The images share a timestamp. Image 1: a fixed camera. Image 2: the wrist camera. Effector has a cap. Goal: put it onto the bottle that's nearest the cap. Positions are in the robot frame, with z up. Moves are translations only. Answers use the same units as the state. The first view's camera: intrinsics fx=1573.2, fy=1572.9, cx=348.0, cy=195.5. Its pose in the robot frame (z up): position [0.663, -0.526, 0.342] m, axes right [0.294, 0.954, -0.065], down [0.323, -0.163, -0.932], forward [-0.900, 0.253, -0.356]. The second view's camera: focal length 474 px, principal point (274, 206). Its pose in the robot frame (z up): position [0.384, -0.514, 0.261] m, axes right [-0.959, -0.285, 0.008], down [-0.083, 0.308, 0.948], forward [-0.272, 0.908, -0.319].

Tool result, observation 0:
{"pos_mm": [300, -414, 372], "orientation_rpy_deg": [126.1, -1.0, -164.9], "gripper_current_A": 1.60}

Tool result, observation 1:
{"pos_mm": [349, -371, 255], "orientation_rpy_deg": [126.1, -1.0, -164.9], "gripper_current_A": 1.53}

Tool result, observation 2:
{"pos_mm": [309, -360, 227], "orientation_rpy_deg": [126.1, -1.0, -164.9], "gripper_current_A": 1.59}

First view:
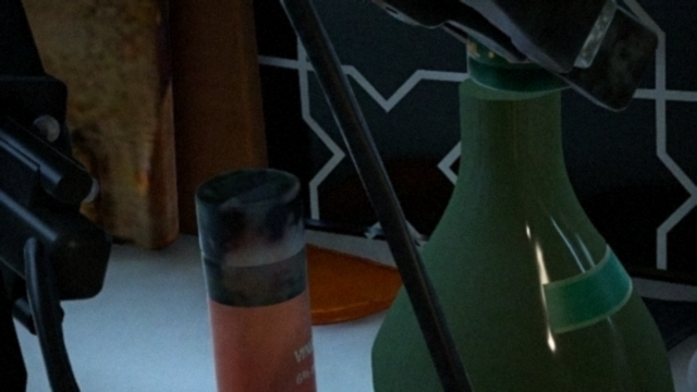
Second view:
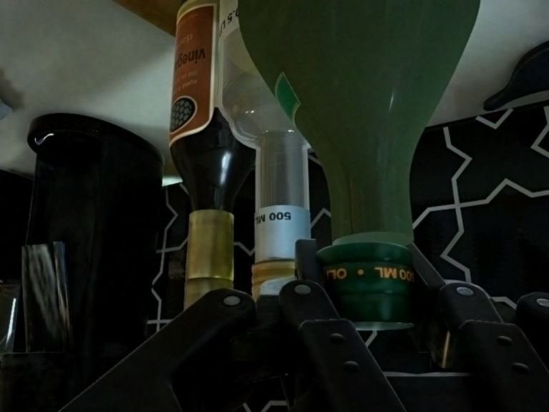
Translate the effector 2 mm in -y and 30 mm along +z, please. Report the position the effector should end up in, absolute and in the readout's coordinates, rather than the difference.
[309, -362, 257]
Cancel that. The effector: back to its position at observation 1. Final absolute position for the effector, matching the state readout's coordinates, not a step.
[349, -371, 255]
